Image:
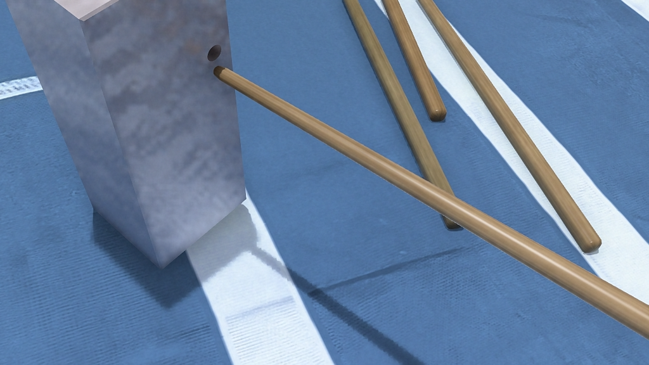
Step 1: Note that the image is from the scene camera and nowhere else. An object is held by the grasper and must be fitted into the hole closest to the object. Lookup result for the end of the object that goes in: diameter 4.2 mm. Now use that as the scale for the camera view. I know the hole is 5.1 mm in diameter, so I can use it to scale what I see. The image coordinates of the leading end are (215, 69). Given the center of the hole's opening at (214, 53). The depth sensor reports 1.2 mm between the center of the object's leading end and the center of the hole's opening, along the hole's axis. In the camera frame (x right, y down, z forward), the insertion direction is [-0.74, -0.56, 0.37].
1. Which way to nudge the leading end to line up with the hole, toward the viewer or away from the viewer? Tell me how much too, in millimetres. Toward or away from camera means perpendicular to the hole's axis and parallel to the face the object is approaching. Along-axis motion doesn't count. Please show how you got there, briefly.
Leading end at (215, 69), hole at (214, 53)
Gap along the axis ≈ 1.2 mm
Pushed straight in, it lands at (212, 67)
Its miss has a component of 6.8 px away from the viewer
Scale that way ≈ 2.12 px/mm
Offset = 6.8 / 2.12 = 3.2 mm
Answer: toward, 3.2 mm

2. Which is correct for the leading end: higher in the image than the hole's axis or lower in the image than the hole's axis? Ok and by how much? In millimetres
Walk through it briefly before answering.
Leading end at (215, 69), hole at (214, 53)
Gap along the axis ≈ 1.2 mm
Pushed straight in, it lands at (212, 67)
Its miss has a component of 12.8 px toward the bottom of the picture
Scale that way ≈ 3.63 px/mm
Offset = 12.8 / 3.63 = 3.5 mm
Answer: lower, 3.5 mm

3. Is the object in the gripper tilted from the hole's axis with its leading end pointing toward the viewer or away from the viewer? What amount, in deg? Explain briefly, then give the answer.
If it were straight, the object would be seen about 56° from end-on
It's seen about 57° from end-on
Its back end leans 57 - 56 = 1° away from the viewer, so its leading end points toward the viewer
Answer: toward, 1°
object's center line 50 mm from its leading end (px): (362, 155)
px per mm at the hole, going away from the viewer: 2.2
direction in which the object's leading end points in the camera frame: [-0.79, -0.49, 0.36]
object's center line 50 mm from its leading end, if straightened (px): (352, 168)
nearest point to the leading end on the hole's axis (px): (217, 55)
